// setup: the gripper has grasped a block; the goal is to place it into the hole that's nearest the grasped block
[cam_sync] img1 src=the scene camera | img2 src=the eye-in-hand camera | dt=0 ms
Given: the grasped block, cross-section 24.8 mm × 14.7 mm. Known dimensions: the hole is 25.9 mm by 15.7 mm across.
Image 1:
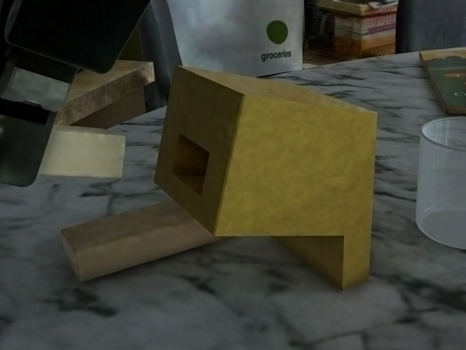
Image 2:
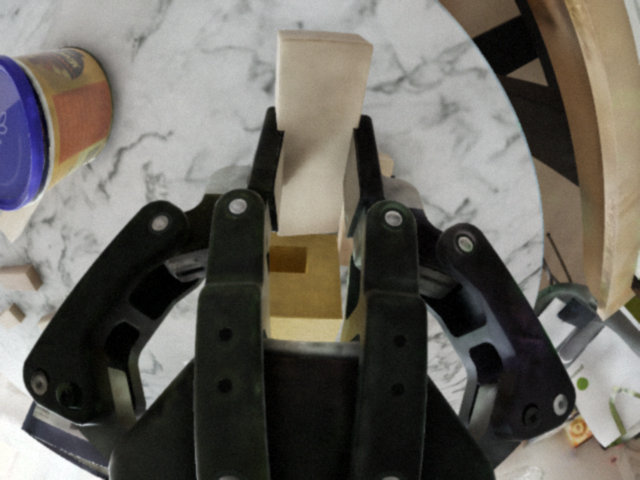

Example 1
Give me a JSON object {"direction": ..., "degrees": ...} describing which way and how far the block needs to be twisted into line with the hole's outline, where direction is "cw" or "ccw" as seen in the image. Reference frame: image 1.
{"direction": "cw", "degrees": 9.1}

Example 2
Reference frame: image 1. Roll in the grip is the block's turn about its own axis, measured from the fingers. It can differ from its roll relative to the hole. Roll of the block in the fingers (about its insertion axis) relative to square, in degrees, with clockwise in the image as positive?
-10.3°

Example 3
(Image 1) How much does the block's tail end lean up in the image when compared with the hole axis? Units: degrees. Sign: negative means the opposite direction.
-0.4

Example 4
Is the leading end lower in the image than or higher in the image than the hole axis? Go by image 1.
Higher

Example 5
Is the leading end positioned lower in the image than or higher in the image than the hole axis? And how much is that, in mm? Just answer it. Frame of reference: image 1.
1.9 mm higher

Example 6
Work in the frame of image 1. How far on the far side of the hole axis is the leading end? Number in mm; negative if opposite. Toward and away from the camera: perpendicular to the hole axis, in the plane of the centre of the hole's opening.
10.3

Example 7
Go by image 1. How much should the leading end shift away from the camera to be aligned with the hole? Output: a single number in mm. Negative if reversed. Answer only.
-10.3
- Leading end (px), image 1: (112, 152)
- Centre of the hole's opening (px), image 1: (189, 163)
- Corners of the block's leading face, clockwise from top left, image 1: (103, 128), (126, 135), (122, 179), (99, 167)
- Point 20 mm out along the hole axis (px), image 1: (137, 159)
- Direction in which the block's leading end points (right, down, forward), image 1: [0.86, 0.04, 0.51]
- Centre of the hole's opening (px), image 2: (281, 258)
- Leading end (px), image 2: (305, 222)
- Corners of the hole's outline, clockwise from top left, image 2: (256, 244), (307, 247), (307, 273), (252, 271)
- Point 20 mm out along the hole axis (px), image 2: (280, 231)
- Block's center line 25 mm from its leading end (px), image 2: (309, 174)
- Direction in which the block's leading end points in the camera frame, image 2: [-0.10, 0.64, 0.76]
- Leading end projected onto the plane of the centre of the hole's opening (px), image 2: (302, 258)
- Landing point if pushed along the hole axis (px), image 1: (177, 157)
